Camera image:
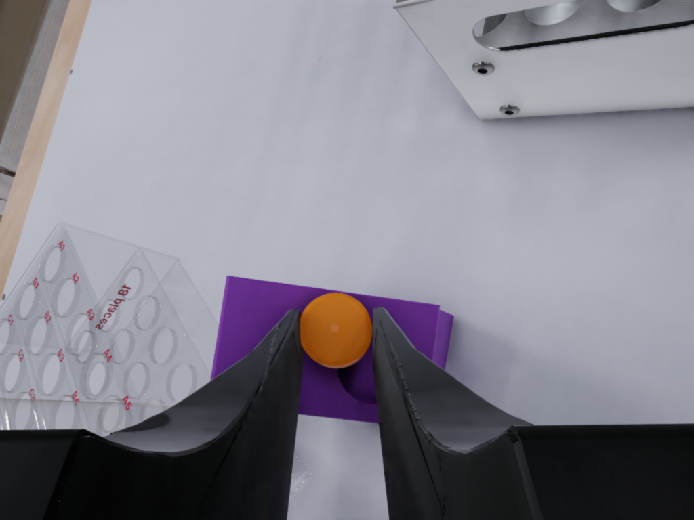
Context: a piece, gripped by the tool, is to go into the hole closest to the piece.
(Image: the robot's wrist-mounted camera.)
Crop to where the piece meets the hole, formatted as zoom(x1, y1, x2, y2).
zoom(200, 240, 440, 480)
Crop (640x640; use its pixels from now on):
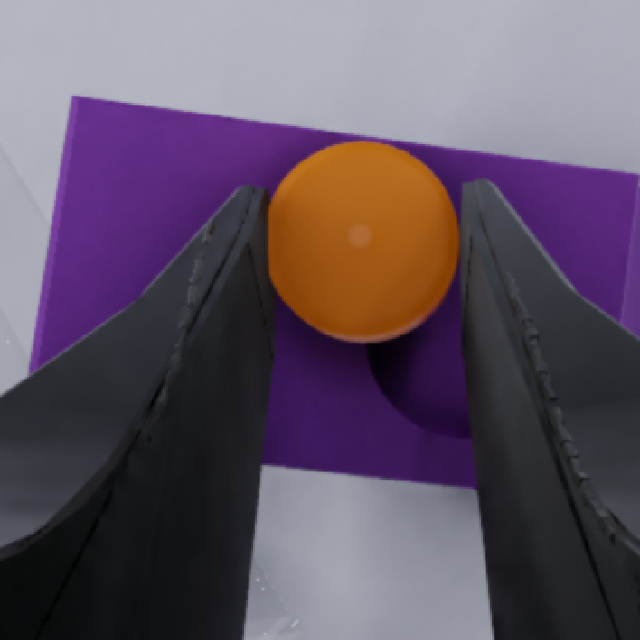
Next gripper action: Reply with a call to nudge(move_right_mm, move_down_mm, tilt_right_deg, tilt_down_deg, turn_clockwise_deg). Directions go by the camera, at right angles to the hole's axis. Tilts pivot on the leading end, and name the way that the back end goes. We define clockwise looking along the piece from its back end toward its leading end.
nudge(12.2, 10.3, 8, 11, 0)
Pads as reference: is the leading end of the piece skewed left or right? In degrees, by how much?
Right, 1°
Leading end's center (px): (365, 247)
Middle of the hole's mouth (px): (468, 334)
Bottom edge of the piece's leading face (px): (364, 343)
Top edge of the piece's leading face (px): (366, 155)
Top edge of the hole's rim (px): (467, 230)
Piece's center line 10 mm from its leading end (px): (360, 236)
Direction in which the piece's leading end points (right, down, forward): [0.03, 0.25, 0.97]
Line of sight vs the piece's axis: 7°
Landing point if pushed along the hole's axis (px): (362, 245)
